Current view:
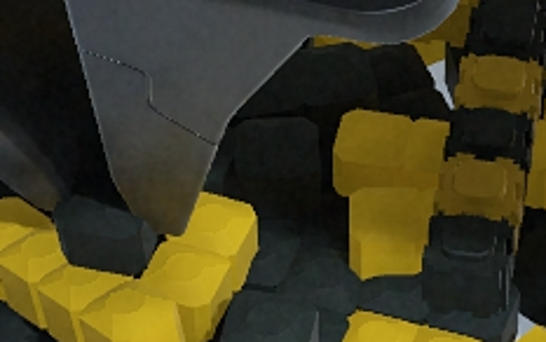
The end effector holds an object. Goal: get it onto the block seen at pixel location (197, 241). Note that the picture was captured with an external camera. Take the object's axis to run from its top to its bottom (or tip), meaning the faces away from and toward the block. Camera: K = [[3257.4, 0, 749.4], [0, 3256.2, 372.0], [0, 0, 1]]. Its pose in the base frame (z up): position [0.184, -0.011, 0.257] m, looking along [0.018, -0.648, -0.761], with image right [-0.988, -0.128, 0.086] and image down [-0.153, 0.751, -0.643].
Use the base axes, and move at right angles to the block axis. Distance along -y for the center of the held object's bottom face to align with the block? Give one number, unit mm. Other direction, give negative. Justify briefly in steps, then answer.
Move right ≈ 5.5 mm, along [-0.96, -0.29, 0.00]
Move to the far side ≈ -2.3 mm, along [0.29, -0.96, 0.00]
y: 5.5 × -0.29 + -2.3 × -0.96 = 0.6 mm
Final answer: -0.6
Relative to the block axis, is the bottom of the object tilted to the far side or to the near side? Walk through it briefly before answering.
Bottom at (135, 172)
10 mm back along its center line: (123, 113)
If it were straight, that would be at (128, 99)
The difference has a component of 12.0 px to the near side
At about 7.59 px/mm, that's 12.0 / 7.59 = 1.6 mm
Its top leans asin(1.6 / 10) = 9° that way, so its bottom points to the far side
Final answer: far side
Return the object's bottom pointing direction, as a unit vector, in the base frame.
[-0.01, -0.17, -0.99]
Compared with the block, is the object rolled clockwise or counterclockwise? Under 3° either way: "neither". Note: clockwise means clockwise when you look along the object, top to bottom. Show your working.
Across its bottom, its midline runs from (92, 164) to (177, 180)
Matched to the block, that would run from (93, 161) to (176, 184)
So it's rolled about 6° counterclockwise
Final answer: counterclockwise
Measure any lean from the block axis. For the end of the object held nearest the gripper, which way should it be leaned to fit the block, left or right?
right
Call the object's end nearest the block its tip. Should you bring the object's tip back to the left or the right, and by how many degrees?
The left, 4°
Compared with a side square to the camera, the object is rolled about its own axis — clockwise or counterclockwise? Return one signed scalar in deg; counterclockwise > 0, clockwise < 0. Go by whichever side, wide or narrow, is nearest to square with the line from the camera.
-25
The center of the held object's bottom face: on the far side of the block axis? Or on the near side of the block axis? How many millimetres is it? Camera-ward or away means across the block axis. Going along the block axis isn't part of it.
2.3 mm to the far side
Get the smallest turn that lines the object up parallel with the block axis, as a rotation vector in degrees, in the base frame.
[10, -1, 0]
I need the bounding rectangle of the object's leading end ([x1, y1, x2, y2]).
[57, 69, 210, 279]
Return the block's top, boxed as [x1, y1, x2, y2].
[139, 186, 254, 298]
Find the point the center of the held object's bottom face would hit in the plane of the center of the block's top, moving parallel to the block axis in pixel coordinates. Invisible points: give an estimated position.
(139, 228)
